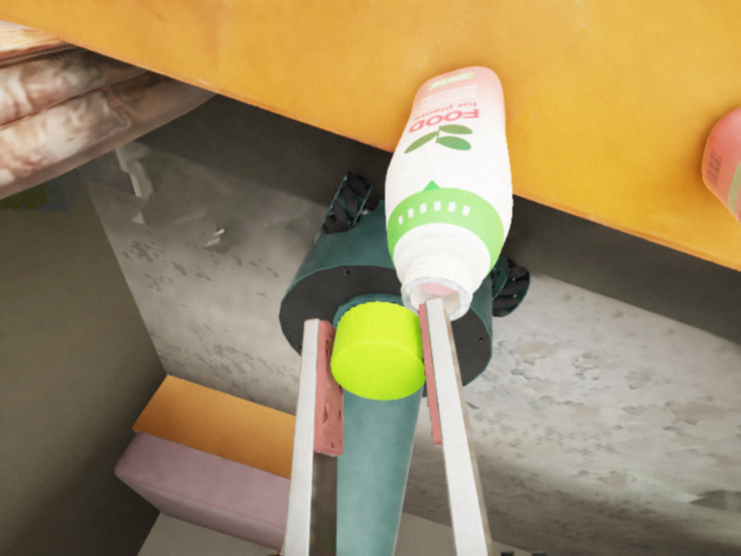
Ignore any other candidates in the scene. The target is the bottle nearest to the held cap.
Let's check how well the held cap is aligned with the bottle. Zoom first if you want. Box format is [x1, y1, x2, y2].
[250, 230, 520, 500]
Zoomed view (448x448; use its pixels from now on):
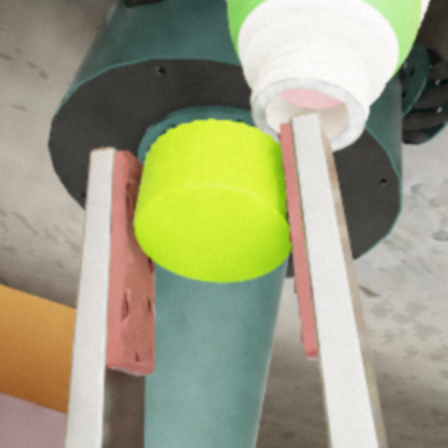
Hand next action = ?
Swing the held cap's tail end 7 degrees left and 7 degrees to the far side, pivoting on its leading end. Move the held cap 16 mm right and 2 mm to the near side. Then slide it straight on.
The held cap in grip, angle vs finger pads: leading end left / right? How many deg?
0 degrees
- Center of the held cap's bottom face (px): (219, 174)
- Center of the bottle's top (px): (307, 118)
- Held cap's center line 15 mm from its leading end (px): (213, 233)
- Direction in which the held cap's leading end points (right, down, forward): [0.10, -0.63, 0.77]
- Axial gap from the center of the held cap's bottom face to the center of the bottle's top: 18 mm
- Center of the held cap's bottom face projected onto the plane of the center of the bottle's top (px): (234, 110)
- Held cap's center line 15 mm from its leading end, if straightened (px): (203, 237)
